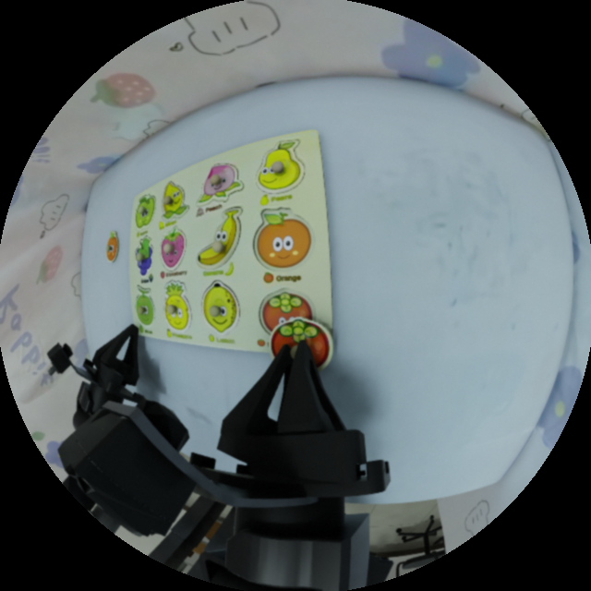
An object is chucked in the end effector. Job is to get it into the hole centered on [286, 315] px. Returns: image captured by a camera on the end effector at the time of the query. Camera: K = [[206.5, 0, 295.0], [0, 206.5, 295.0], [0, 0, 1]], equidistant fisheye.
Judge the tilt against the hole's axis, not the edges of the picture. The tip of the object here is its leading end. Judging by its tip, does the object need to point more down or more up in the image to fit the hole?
up
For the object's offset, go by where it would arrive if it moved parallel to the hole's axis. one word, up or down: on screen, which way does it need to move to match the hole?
up
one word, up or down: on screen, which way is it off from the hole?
down
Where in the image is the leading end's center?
(300, 346)
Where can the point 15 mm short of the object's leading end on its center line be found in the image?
(294, 350)
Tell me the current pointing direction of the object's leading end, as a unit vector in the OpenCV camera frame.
[0.33, 0.03, 0.94]
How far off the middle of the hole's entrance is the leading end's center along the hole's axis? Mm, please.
Can't tell exactly from this far: roughly 9 to 29 mm. A closer look would help.
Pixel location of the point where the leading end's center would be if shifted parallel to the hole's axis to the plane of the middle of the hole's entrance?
(305, 338)
